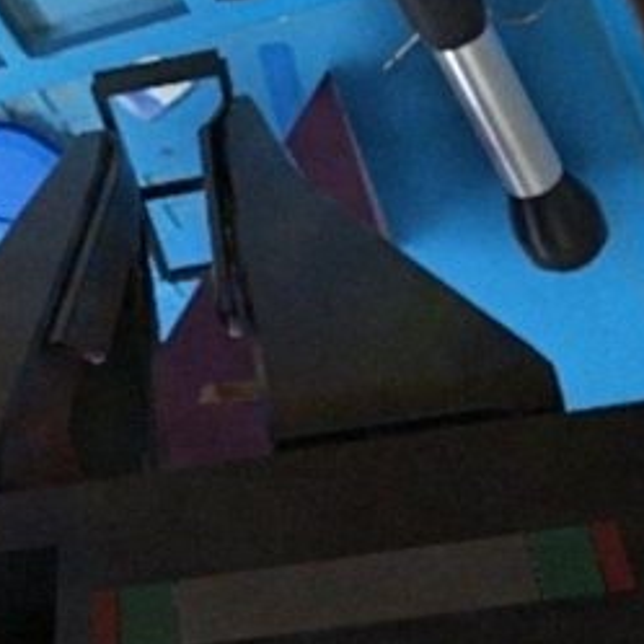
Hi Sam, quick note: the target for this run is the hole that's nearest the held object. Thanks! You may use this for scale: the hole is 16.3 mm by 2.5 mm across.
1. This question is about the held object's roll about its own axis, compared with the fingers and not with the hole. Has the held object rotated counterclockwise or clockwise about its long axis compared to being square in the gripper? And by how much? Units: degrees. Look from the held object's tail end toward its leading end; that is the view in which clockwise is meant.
Clockwise, 1 deg
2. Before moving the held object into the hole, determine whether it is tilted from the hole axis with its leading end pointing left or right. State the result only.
Left
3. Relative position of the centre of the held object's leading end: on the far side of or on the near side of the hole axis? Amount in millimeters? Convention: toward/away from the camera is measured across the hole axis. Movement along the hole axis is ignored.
Far side, 4.5 mm
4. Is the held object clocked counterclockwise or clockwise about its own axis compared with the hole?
Counterclockwise
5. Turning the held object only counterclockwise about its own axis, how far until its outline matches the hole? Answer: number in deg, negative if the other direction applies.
-12
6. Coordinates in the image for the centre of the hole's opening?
[270, 389]
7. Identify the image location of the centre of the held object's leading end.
[216, 272]
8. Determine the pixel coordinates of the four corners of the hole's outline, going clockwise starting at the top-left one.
[213, 386], [332, 377], [329, 392], [209, 401]
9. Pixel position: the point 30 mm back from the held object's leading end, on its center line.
[162, 82]
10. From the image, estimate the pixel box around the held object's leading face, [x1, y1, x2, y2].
[161, 259, 272, 286]
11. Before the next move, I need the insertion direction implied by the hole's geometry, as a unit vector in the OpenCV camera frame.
[0.37, 0.72, 0.58]
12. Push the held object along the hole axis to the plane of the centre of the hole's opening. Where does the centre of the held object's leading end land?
[261, 365]
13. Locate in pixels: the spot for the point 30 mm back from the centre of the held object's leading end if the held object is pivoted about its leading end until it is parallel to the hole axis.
[131, 94]
